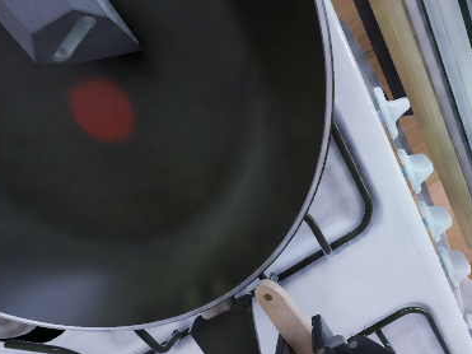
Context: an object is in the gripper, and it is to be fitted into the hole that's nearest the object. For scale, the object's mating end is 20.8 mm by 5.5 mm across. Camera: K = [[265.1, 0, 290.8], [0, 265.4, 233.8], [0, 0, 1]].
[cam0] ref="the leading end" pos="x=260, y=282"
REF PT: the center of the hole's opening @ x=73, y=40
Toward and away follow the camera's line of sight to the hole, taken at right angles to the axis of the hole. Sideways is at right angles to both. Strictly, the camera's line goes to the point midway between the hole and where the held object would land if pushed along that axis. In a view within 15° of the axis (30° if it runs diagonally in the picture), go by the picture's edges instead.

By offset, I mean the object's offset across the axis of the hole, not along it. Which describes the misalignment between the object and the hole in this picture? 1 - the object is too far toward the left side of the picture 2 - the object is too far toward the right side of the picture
1
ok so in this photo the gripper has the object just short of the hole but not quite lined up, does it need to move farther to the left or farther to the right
farther to the right
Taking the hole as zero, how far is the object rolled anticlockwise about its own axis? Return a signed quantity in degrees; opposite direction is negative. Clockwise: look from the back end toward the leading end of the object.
5.4
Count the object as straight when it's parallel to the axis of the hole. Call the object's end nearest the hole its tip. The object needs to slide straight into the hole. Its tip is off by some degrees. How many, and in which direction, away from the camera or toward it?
2.8 degrees, away from the camera.
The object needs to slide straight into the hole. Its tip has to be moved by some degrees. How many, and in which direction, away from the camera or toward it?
2.8 degrees, toward the camera.
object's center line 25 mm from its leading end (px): x=282, y=311
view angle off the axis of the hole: 63.9°
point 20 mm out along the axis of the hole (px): x=109, y=85
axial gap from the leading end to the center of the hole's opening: 144 mm
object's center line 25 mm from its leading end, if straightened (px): x=282, y=309
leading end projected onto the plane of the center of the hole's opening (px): x=66, y=43
